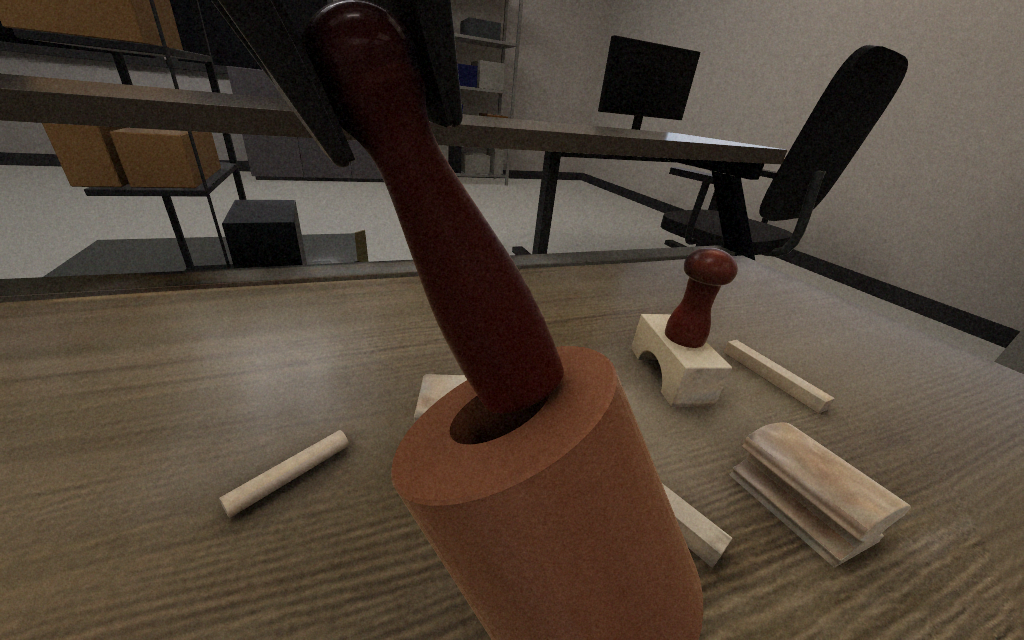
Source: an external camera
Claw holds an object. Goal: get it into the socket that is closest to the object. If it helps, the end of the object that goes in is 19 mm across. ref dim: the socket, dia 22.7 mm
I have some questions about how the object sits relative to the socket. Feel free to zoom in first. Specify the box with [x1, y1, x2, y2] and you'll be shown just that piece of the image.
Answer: [240, 20, 850, 630]
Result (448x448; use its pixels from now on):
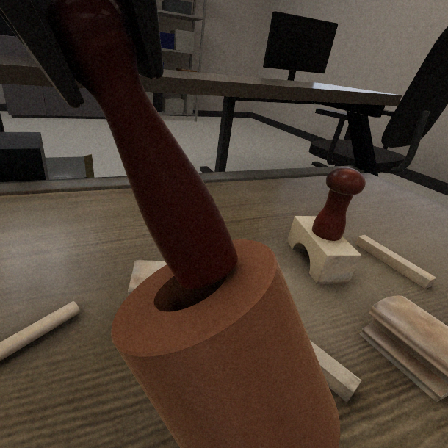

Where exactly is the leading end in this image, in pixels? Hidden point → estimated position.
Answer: (209, 270)

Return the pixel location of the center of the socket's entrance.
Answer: (190, 283)

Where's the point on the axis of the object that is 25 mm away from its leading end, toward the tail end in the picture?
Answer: (169, 189)

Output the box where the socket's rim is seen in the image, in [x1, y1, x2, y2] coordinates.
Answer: [154, 260, 228, 311]

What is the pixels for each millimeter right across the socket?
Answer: 3.6

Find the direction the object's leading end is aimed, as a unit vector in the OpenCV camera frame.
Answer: [0.42, 0.87, 0.25]

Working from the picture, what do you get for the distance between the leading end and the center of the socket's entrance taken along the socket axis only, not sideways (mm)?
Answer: 1

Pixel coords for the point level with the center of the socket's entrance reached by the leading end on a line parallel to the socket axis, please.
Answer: (211, 274)

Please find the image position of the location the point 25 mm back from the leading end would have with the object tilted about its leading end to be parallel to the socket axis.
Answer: (169, 188)

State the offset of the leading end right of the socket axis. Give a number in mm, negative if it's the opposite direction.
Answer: 6

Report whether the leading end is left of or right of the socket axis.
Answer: right
